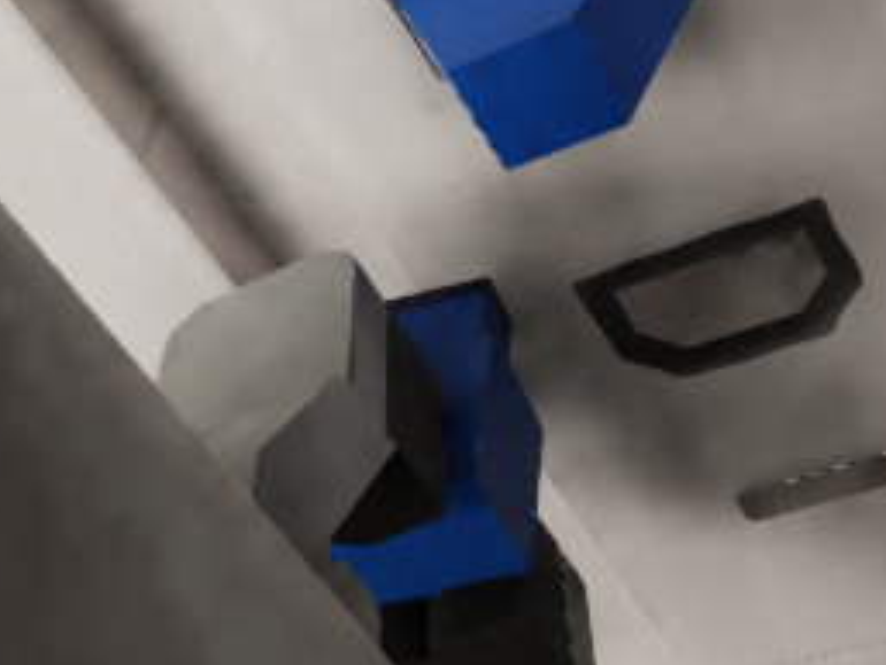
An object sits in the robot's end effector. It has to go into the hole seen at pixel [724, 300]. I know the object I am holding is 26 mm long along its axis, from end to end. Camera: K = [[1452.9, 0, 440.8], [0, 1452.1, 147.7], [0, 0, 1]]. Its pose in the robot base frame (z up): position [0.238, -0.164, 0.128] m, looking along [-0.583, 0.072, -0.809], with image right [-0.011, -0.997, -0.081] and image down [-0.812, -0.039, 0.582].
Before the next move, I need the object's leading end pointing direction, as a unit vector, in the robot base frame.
[0.01, -0.04, -1.00]
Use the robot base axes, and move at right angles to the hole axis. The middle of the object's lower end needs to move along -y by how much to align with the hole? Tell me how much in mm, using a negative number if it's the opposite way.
27.4
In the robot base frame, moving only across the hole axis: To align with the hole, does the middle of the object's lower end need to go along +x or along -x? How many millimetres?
4.2 mm +x
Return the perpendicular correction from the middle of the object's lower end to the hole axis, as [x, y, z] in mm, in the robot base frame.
[4.2, -27.4, 0.0]
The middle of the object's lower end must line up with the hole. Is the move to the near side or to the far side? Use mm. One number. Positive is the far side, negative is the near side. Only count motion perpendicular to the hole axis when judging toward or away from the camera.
-3.4
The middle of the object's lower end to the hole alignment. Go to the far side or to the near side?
Near side
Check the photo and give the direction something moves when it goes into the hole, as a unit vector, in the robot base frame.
[0.00, 0.00, -1.00]
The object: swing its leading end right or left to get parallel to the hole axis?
Left
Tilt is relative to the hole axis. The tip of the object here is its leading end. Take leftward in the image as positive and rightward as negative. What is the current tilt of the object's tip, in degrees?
-2°
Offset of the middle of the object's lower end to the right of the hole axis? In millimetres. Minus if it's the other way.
-27.6
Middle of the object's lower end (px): (423, 326)
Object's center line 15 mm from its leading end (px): (400, 447)
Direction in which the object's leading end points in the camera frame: [0.12, -0.59, 0.80]
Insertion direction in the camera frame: [0.08, -0.58, 0.81]
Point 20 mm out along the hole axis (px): (743, 467)
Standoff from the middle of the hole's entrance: 0.9 mm
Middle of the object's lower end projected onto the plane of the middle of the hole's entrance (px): (424, 320)
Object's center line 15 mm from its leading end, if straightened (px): (407, 447)
